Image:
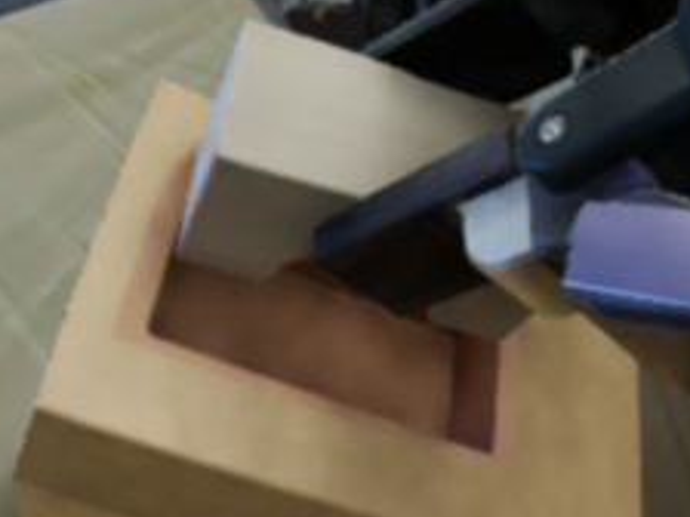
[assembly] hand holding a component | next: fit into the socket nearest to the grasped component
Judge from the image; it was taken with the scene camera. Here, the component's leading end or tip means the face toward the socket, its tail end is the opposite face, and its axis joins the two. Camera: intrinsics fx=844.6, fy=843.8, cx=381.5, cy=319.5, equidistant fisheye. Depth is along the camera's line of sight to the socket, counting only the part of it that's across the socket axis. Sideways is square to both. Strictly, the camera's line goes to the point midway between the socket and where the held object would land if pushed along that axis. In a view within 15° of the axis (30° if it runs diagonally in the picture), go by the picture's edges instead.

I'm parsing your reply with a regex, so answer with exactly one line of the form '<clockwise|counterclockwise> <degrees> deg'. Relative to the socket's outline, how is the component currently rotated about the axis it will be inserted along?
counterclockwise 4.9 deg
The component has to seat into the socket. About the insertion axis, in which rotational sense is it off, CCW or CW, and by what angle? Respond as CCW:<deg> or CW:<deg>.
CCW:4.9
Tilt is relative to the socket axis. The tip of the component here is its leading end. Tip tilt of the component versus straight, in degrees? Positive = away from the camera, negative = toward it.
+3.8°
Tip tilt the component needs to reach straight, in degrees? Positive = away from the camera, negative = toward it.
-3.8°
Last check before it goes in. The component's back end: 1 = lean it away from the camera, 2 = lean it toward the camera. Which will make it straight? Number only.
1
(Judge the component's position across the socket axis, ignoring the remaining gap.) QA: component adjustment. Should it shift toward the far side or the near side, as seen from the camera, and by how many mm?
Near side, 10.4 mm
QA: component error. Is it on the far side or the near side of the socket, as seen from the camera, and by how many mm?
Far side, 10.4 mm
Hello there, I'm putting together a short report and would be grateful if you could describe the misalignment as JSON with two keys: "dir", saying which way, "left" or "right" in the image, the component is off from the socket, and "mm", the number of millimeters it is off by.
{"dir": "left", "mm": 8.9}
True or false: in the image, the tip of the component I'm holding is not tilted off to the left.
True
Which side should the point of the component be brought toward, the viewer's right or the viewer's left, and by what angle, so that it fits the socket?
The viewer's left, 4.2°
